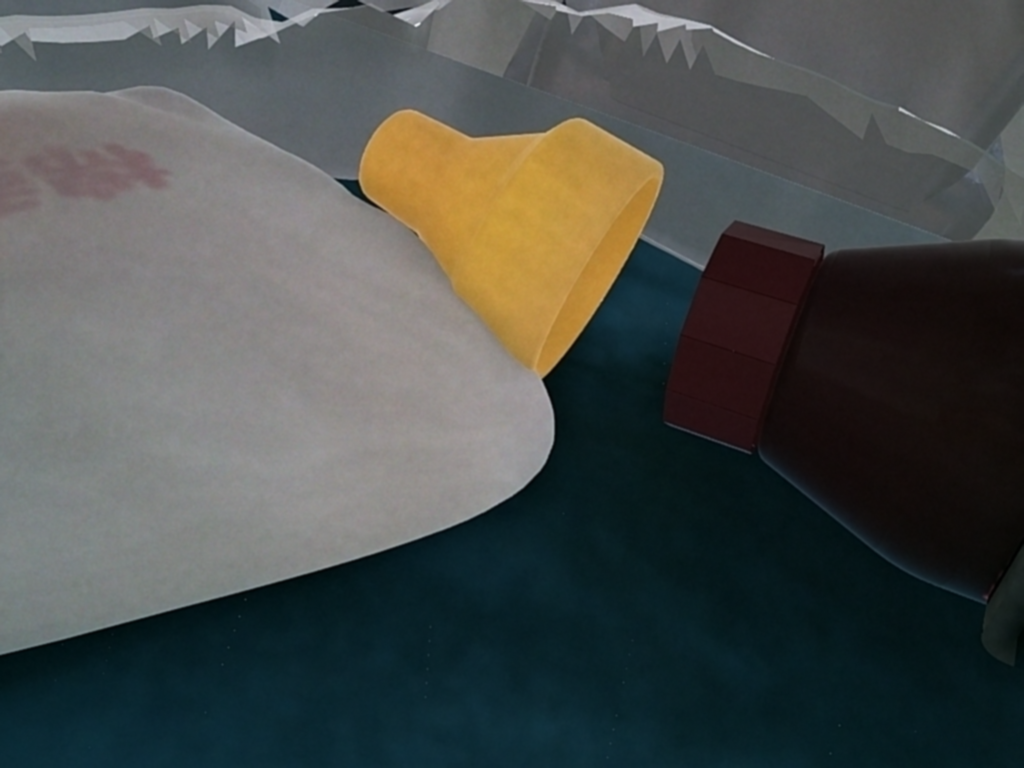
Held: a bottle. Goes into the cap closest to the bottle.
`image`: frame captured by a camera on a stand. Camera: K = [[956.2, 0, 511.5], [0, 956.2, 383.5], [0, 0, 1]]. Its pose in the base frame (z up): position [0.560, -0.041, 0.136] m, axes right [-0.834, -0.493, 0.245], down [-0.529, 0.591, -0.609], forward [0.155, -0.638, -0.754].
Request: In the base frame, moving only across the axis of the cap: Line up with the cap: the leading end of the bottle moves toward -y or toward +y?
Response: +y
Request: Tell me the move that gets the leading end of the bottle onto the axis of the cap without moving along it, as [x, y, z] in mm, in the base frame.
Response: [0.0, 6.8, 3.0]
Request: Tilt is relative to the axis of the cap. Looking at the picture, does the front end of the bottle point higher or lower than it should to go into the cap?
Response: lower
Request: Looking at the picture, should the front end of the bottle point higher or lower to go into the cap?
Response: higher
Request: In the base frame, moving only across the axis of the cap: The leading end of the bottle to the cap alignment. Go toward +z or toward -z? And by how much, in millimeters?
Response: +z, 3.0 mm
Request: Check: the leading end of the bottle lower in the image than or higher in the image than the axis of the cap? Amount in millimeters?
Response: higher, 2.2 mm
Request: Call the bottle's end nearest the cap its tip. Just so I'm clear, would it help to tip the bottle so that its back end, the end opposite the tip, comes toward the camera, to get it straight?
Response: No
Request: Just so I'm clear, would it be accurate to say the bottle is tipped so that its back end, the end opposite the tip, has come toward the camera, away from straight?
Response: Yes
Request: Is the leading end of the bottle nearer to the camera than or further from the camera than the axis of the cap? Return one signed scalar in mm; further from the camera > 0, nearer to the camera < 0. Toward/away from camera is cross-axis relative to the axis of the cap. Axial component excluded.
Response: +7.1
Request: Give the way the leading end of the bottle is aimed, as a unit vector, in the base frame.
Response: [0.97, 0.06, -0.25]
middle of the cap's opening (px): (598, 278)
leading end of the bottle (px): (701, 325)
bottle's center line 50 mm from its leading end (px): (1005, 421)
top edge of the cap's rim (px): (658, 178)
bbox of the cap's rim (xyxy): [536, 176, 658, 375]
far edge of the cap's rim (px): (610, 285)
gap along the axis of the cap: 18.7 mm
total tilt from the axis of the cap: 15.0°
